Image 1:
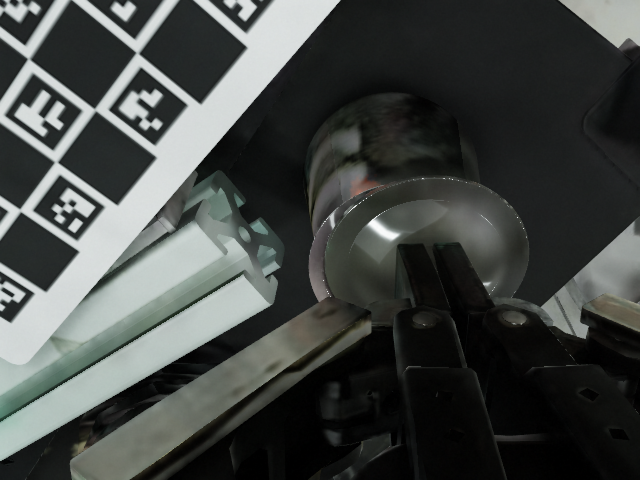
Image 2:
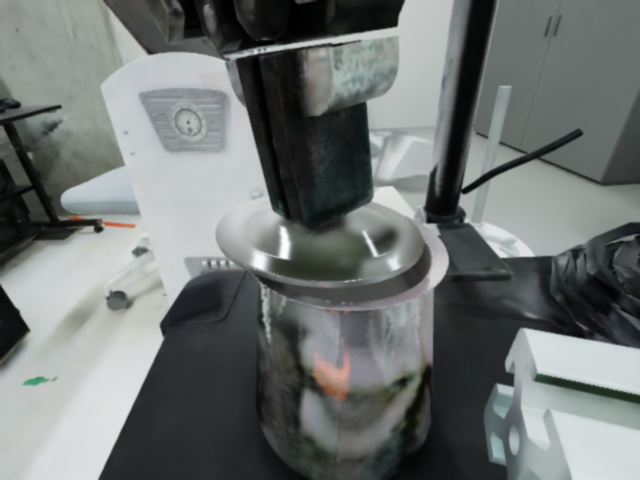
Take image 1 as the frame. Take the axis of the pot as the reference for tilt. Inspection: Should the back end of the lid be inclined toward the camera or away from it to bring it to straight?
The back end should be inclined 5° toward the camera.
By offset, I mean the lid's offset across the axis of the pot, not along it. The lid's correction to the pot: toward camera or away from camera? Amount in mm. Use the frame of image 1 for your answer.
Away from camera, 3.8 mm.
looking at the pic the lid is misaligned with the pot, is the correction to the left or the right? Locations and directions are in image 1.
to the left
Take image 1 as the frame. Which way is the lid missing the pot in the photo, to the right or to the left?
It's missing it to the right.
